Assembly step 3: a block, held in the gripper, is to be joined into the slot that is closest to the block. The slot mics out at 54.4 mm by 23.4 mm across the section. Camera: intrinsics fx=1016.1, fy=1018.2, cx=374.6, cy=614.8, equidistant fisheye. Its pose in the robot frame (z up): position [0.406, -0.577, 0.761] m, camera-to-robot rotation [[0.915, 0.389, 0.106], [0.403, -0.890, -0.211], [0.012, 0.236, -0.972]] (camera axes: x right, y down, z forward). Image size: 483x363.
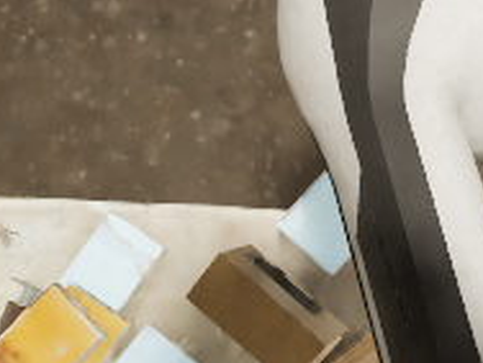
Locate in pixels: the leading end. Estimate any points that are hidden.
(306, 248)
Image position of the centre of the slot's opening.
(283, 282)
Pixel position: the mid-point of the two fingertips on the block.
(449, 99)
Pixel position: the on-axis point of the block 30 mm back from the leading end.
(336, 216)
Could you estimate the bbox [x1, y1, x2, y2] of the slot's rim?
[249, 255, 317, 310]
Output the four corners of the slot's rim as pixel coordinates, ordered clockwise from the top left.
(249, 258), (259, 255), (317, 305), (308, 310)
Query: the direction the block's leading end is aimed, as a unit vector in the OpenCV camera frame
[-0.67, 0.59, 0.45]
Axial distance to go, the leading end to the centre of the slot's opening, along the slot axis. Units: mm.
32.4 mm
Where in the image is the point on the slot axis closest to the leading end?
(313, 247)
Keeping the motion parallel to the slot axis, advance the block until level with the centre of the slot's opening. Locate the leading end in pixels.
(276, 284)
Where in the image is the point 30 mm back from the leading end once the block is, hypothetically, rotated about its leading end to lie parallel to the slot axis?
(335, 214)
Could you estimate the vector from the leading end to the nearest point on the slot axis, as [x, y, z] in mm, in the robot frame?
[2.4, 4.0, -14.6]
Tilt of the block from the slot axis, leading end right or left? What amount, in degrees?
Left, 3°
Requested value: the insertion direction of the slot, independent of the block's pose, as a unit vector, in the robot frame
[-0.29, -0.91, -0.29]
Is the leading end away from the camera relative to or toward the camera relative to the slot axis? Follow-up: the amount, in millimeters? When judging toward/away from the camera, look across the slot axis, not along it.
Hard to tell from this view: somewhere between 29.0 mm toward and 2.0 mm toward. I'd look again from closer, or from another side.
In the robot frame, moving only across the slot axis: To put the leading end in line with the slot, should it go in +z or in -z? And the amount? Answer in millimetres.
Hard to tell from this view: probably between 36.0 mm -z and 10.0 mm -z. I'd look again from closer, or from another side.
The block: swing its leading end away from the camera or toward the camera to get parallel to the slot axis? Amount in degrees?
Toward, 1°
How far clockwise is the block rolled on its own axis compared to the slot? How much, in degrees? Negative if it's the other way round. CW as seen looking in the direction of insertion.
-1
